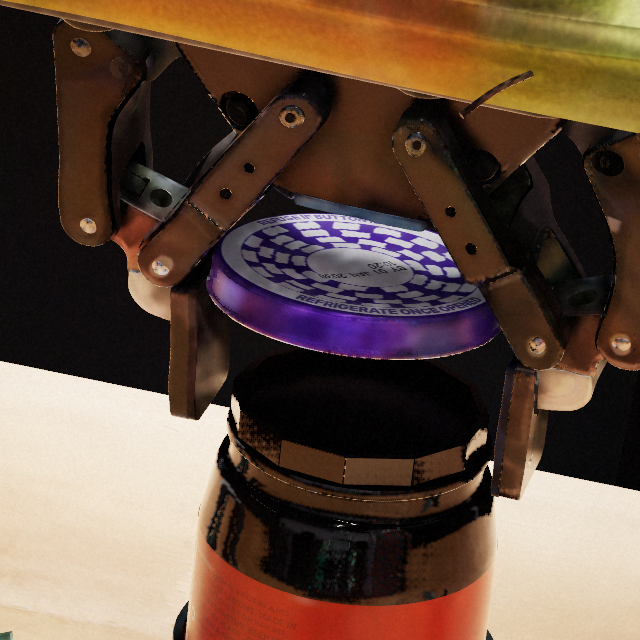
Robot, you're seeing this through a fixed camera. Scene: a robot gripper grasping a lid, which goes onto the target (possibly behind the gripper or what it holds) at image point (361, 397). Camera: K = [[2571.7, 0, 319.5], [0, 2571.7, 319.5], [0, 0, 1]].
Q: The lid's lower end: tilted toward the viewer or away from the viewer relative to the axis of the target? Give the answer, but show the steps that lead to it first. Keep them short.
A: Lower end at (355, 301)
10 mm back along its center line: (361, 259)
If it were straight, that would be at (360, 260)
The difference has a component of 1.2 px away from the viewer
At about 1.82 px/mm, that's 1.2 / 1.82 = 0.7 mm
Its back end leans asin(0.7 / 10) = 4° that way, so its lower end points toward the viewer
Answer: Toward
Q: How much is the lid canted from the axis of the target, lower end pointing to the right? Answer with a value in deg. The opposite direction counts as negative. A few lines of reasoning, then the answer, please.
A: Lower end at (355, 301)
10 mm back along its center line: (361, 259)
If it were straight, that would be at (360, 260)
The difference has a component of 0.8 px to the right
At about 4.52 px/mm, that's 0.8 / 4.52 = 0.2 mm
Its back end leans asin(0.2 / 10) = 1° that way, so its lower end points to the left
Answer: -1
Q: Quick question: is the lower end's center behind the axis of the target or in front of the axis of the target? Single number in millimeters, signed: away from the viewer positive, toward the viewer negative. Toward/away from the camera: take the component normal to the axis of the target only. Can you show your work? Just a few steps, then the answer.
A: Lower end at (355, 301), target at (361, 397)
Gap along the axis ≈ 29.4 mm
Pushed straight on, it lands at (342, 417)
Its miss has a component of 22.2 px toward the viewer
Scale that way ≈ 1.98 px/mm
Offset = 22.2 / 1.98 = 11.2 mm
Answer: -11.2
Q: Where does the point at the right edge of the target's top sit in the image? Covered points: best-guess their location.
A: (488, 411)
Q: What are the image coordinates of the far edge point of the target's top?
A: (367, 342)
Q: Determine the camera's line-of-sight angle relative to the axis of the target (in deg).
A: 63°
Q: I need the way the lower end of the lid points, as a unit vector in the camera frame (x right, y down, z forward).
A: [-0.12, 0.92, 0.37]
